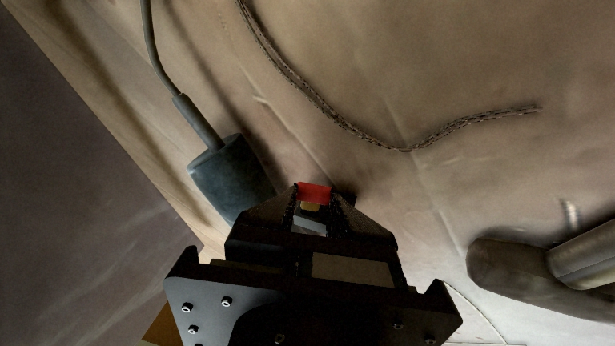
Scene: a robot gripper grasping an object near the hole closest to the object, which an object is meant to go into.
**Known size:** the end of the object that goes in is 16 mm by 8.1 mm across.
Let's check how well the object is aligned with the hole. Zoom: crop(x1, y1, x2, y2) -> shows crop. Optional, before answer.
crop(250, 160, 350, 260)
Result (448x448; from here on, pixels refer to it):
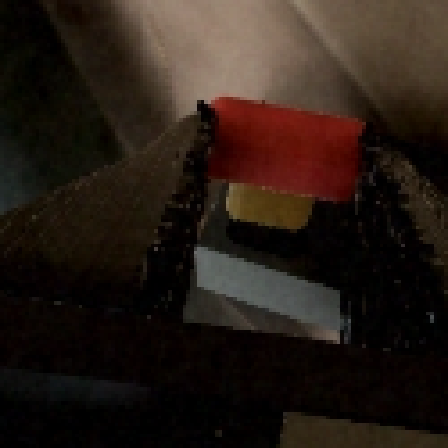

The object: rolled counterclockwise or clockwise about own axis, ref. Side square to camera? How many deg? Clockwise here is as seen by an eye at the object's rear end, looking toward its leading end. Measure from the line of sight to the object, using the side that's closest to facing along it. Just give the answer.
counterclockwise, 5°

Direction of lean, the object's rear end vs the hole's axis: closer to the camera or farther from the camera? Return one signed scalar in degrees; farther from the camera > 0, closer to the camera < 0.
-5

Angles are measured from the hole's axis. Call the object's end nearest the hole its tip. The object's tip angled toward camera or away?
away

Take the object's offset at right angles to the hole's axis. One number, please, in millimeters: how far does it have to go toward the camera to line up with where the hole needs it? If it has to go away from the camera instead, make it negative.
-2 mm

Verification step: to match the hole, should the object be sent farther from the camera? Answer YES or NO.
YES

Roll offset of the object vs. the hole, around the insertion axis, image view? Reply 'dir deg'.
ccw 12

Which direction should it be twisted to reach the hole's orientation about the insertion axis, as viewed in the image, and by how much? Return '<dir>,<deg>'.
clockwise,12

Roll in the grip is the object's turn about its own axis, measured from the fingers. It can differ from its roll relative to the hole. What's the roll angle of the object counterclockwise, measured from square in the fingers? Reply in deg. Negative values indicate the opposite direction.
-2

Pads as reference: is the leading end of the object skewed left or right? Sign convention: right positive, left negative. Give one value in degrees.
0

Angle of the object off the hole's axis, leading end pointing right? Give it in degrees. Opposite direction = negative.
-6

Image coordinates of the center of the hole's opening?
(267, 232)

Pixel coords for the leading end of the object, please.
(267, 212)

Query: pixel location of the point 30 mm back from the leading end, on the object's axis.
(287, 129)

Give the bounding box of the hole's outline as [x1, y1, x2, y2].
[226, 207, 309, 258]

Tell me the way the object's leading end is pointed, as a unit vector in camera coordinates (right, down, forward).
[-0.11, 0.59, 0.80]

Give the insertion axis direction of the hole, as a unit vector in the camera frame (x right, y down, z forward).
[-0.01, 0.67, 0.74]

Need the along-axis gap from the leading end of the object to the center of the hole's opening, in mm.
11 mm

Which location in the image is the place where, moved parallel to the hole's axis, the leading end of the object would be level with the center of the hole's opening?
(266, 241)
